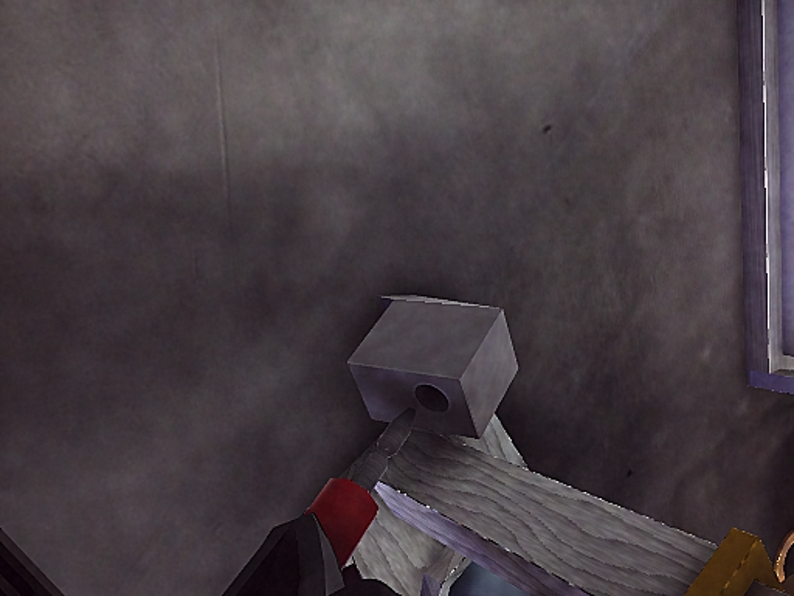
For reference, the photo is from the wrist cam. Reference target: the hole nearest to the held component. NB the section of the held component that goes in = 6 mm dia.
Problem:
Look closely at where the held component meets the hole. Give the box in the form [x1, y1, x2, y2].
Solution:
[330, 340, 490, 500]
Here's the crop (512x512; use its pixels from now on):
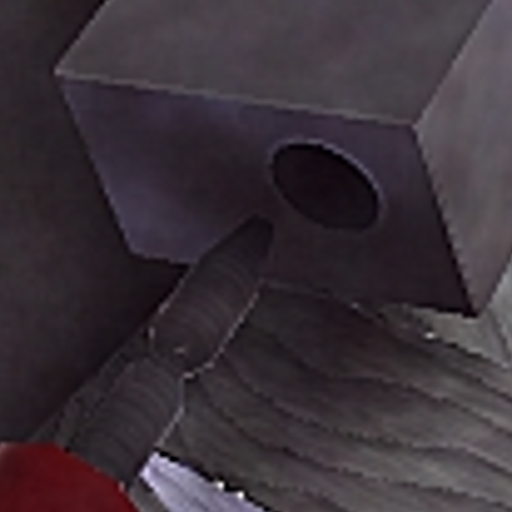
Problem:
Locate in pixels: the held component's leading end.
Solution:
(262, 224)
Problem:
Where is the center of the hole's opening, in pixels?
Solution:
(324, 187)
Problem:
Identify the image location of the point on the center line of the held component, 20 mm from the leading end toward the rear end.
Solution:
(149, 392)
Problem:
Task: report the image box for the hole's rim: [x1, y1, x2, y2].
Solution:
[270, 142, 379, 231]
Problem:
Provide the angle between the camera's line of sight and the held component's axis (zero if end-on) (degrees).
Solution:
54
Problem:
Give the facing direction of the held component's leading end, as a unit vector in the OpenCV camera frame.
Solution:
[0.47, -0.58, 0.67]
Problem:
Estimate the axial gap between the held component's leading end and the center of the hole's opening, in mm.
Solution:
1.3
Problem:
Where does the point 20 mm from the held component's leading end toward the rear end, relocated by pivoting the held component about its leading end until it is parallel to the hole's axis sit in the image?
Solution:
(151, 398)
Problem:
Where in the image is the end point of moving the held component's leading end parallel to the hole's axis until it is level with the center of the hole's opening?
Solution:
(269, 214)
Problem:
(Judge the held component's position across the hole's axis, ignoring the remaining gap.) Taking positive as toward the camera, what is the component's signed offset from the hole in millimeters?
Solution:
-7.8 mm
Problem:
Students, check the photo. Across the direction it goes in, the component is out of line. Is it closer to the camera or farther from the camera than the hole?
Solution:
Farther
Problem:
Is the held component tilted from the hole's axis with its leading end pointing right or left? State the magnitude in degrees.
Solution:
1° right
